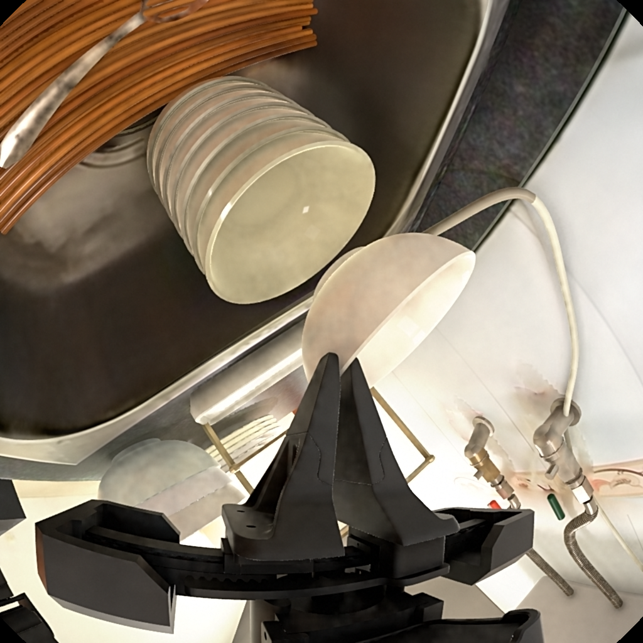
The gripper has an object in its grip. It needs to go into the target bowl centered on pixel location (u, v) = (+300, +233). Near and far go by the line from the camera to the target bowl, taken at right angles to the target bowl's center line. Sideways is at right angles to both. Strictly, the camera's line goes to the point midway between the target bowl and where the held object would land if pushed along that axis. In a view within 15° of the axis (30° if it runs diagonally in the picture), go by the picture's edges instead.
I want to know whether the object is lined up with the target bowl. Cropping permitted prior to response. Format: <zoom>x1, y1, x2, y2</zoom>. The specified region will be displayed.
<zoom>110, 40, 460, 390</zoom>
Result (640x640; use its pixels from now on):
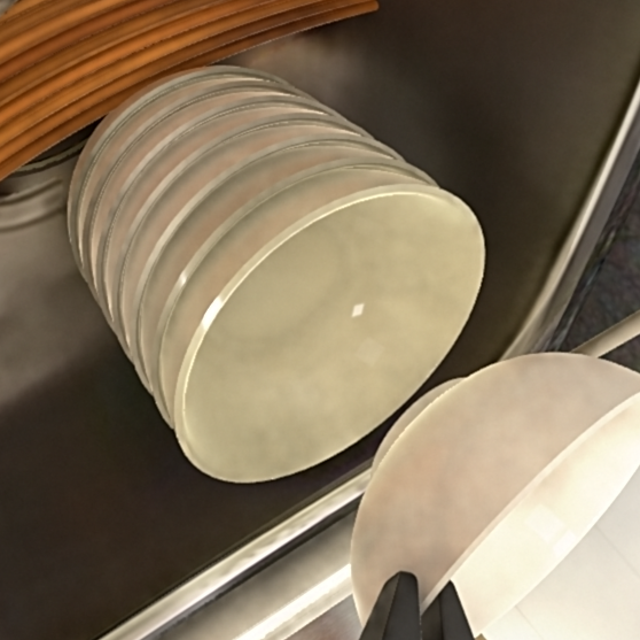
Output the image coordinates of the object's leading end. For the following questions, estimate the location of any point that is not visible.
[429, 439]
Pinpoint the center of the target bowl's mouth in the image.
[347, 353]
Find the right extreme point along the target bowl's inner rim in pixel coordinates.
[476, 238]
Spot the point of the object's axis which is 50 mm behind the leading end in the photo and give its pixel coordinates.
[539, 545]
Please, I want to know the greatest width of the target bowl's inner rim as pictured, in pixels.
357 px
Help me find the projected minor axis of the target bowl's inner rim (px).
197 px
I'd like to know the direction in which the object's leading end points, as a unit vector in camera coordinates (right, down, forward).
[-0.63, -0.67, 0.39]
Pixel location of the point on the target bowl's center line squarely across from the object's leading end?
[410, 419]
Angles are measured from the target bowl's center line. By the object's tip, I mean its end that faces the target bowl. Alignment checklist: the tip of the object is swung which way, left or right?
left
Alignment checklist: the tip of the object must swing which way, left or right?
right
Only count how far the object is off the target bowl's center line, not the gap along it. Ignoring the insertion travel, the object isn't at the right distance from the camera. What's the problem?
It's too far from the camera.
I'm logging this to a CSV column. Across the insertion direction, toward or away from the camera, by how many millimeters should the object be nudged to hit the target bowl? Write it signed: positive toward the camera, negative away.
23.7
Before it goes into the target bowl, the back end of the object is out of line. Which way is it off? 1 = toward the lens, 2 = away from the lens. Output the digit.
1
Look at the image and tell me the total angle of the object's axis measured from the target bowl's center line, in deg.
7 degrees
